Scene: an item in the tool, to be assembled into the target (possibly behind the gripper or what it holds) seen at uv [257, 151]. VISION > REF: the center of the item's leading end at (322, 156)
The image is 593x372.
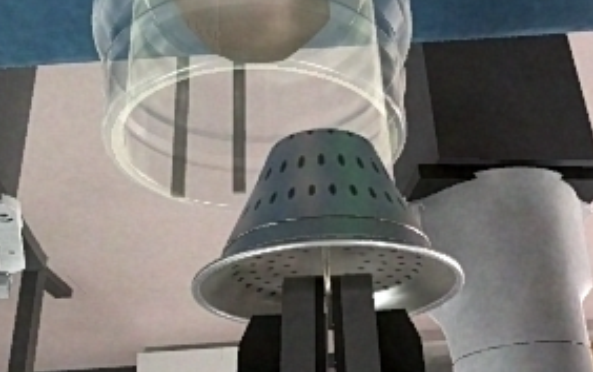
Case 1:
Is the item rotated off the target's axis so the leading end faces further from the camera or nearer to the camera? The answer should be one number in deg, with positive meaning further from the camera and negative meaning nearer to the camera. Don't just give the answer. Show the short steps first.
If it were straight, the item would be seen about 60° from end-on
It's seen about 61° from end-on
Its rear end leans 61 - 60 = 1° further from the camera, so its leading end points nearer to the camera
So: -1
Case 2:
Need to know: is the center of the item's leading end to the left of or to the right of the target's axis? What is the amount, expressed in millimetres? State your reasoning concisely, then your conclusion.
Leading end at (322, 156), target at (257, 151)
Gap along the axis ≈ 0.4 mm
Pushed straight in, it lands at (322, 154)
Its miss has a component of 64.1 px to the right
Scale that way ≈ 5.34 px/mm
Offset = 64.1 / 5.34 = 12.0 mm
So: 12.0 mm right
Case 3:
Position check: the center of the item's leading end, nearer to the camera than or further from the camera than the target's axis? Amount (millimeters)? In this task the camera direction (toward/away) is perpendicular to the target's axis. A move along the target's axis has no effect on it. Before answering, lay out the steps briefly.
Leading end at (322, 156), target at (257, 151)
Gap along the axis ≈ 0.4 mm
Pushed straight in, it lands at (322, 154)
Its miss has a component of 5.2 px further from the camera
Scale that way ≈ 2.68 px/mm
Offset = 5.2 / 2.68 = 1.9 mm
So: 1.9 mm further
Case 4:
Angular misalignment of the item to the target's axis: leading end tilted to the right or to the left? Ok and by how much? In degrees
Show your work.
Leading end at (322, 156)
30 mm back along its center line: (329, 309)
If it were straight, that would be at (332, 309)
The difference has a component of 2.7 px to the left
At about 5.88 px/mm, that's 2.7 / 5.88 = 0.5 mm
Its rear end leans asin(0.5 / 30) = 1° that way, so its leading end points to the right
So: 1 degree right
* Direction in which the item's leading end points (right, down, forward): [-0.05, -0.90, 0.44]
